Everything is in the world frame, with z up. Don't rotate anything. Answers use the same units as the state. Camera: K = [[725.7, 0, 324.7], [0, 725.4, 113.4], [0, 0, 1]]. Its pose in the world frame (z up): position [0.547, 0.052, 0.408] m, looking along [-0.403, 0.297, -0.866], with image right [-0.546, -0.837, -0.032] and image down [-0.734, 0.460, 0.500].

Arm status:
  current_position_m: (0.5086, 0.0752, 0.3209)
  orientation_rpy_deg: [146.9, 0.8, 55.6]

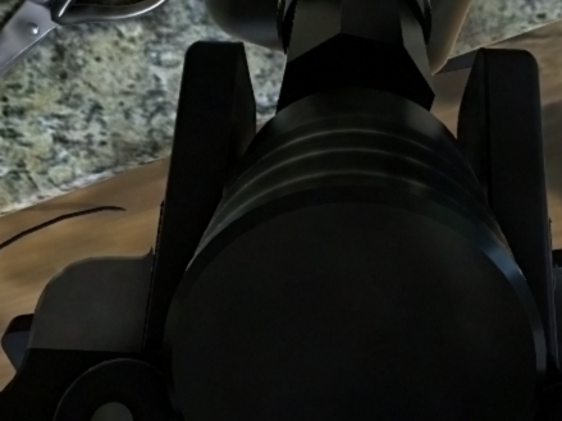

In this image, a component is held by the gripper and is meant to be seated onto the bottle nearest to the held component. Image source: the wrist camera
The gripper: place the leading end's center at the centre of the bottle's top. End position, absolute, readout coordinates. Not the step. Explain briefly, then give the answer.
Now at (0.5086, 0.0752, 0.3209)
Move by (-0.0002, 0.0001, -0.0261)
x: 0.5086 - 0.0002 = 0.5084
y: 0.0752 + 0.0001 = 0.0753
z: 0.3209 - 0.0261 = 0.2948
Final answer: (0.5084, 0.0753, 0.2948)
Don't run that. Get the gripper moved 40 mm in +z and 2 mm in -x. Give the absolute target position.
(0.5066, 0.0752, 0.3609)
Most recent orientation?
[146.9, 0.8, 55.6]
